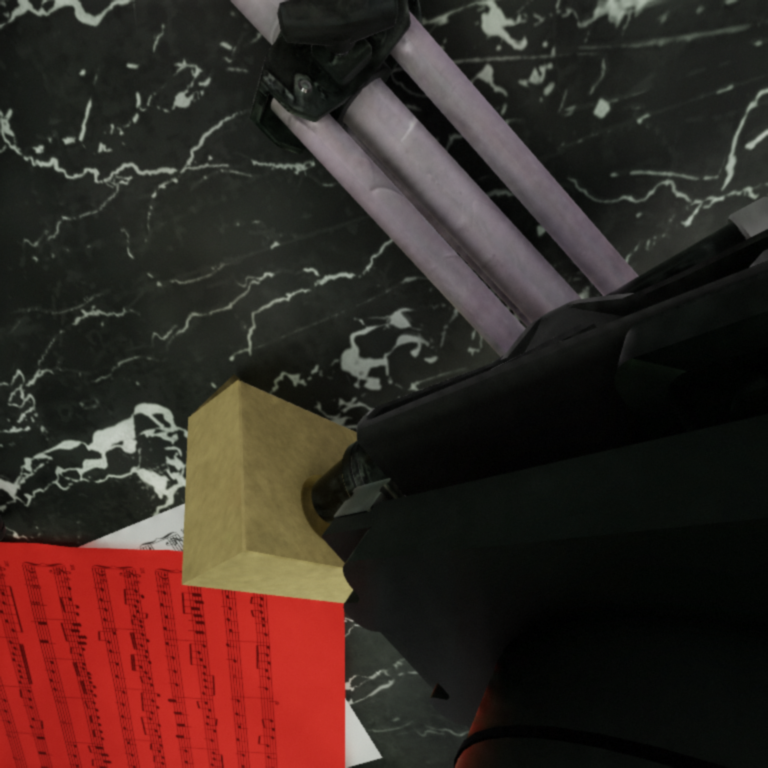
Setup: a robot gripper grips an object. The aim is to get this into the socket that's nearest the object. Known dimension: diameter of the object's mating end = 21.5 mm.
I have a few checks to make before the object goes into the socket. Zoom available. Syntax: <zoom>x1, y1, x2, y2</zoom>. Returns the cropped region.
<zoom>260, 410, 420, 570</zoom>
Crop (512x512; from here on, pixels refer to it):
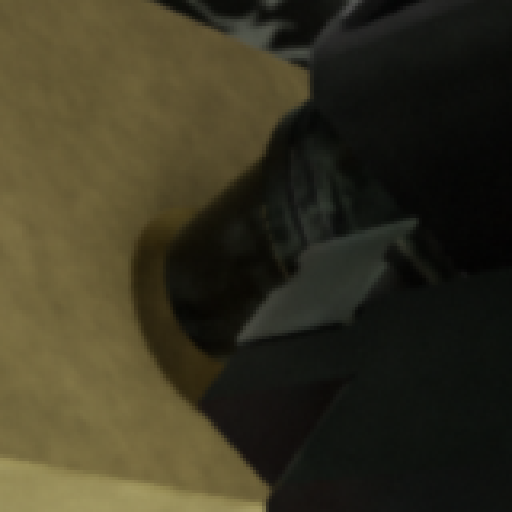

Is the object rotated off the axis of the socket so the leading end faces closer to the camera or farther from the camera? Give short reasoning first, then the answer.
If it were straight, the object would be seen about 52° from end-on
It's seen about 48° from end-on
Its rear end leans 52 - 48 = 4° closer to the camera, so its leading end points farther from the camera
So: farther

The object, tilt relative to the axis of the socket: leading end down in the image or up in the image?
up

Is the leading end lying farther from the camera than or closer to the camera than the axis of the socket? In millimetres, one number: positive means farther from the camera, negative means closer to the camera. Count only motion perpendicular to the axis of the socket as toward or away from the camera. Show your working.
Leading end at [214, 294], socket at [216, 314]
Gap along the axis ≈ 1.6 mm
Pushed straight in, it lands at [204, 299]
Its miss has a component of 4.4 px closer to the camera
Scale that way ≈ 5.31 px/mm
Offset = 4.4 / 5.31 = 0.8 mm
So: -0.8

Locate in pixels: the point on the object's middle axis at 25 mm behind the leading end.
[368, 219]

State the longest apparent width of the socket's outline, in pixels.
234 px

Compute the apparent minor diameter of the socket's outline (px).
145 px

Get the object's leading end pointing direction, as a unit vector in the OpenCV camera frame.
[-0.73, 0.44, 0.52]

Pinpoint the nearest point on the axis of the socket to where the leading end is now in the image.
[226, 309]
